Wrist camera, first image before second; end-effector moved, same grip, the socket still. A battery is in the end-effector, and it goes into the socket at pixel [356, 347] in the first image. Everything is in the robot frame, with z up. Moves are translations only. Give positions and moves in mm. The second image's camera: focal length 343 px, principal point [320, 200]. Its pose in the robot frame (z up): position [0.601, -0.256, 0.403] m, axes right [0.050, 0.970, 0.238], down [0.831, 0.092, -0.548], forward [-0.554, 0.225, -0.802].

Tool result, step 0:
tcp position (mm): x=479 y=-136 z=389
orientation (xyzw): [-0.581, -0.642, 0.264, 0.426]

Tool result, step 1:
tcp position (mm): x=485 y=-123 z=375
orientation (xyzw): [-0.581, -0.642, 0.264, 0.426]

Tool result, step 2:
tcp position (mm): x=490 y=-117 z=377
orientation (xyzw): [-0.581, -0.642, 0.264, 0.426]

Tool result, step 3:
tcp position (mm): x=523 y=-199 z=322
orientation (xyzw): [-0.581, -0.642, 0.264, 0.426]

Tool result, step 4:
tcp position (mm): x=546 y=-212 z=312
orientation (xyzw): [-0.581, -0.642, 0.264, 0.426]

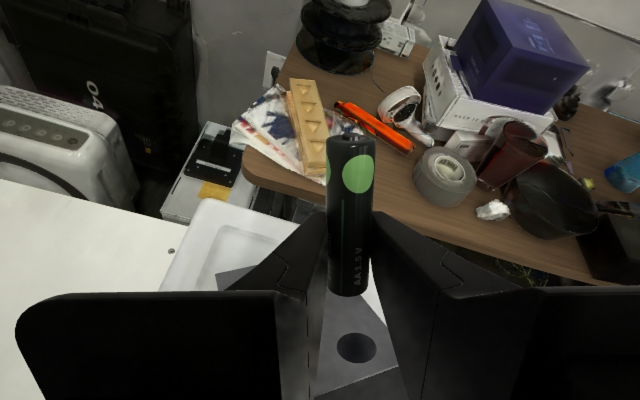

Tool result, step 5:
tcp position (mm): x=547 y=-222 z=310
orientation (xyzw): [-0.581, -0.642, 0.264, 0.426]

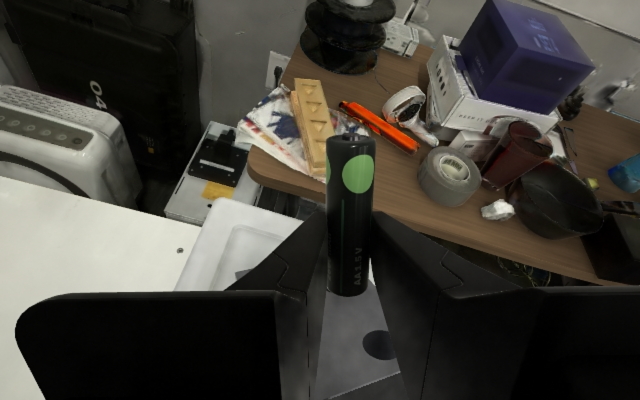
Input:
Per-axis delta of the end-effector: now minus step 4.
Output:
x=1 y=-10 z=-2
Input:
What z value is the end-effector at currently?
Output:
310
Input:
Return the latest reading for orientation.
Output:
[-0.581, -0.642, 0.264, 0.426]
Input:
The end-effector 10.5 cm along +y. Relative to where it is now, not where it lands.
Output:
x=0 y=105 z=0
